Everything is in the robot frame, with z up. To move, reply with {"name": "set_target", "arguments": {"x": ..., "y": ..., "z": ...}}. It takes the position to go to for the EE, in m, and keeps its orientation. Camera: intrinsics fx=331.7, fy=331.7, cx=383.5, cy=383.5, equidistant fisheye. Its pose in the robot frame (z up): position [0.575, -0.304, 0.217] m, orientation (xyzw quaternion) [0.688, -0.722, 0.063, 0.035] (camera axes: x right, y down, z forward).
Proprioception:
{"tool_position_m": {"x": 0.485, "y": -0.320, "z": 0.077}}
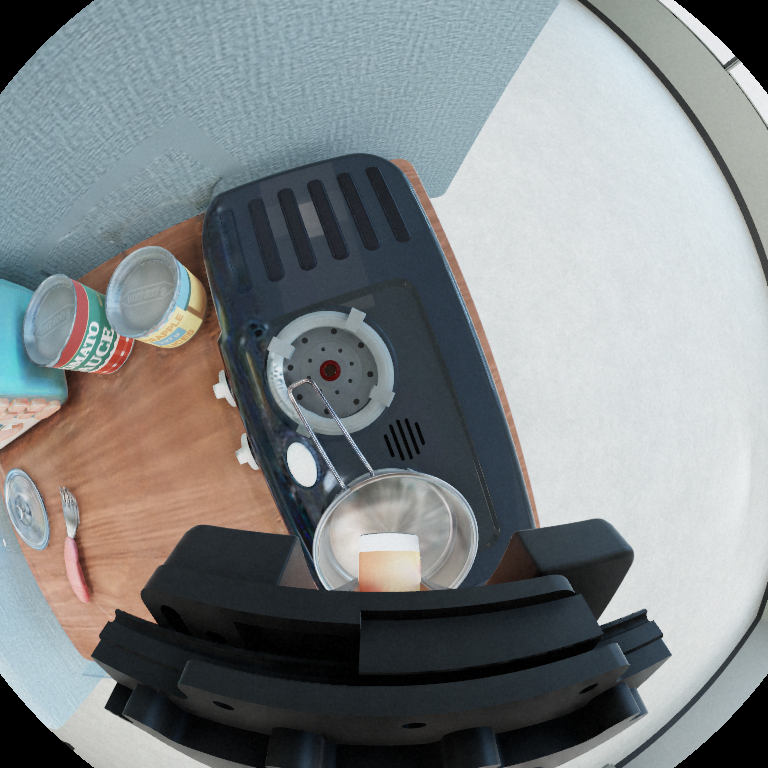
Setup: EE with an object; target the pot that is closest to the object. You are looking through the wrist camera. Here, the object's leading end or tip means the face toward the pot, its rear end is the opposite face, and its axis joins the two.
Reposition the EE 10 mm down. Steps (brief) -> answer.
Now at {"x": 0.485, "y": -0.320, "z": 0.077}
Move by {"x": 0.000, "y": 0.000, "z": -0.010}
x: 0.485 + 0.000 = 0.485
y: -0.320 + 0.000 = -0.320
z: 0.077 - 0.010 = 0.067
So: {"name": "set_target", "arguments": {"x": 0.485, "y": -0.320, "z": 0.067}}

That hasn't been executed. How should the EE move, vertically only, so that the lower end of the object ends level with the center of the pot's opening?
{"name": "set_target", "arguments": {"x": 0.485, "y": -0.320, "z": 0.053}}
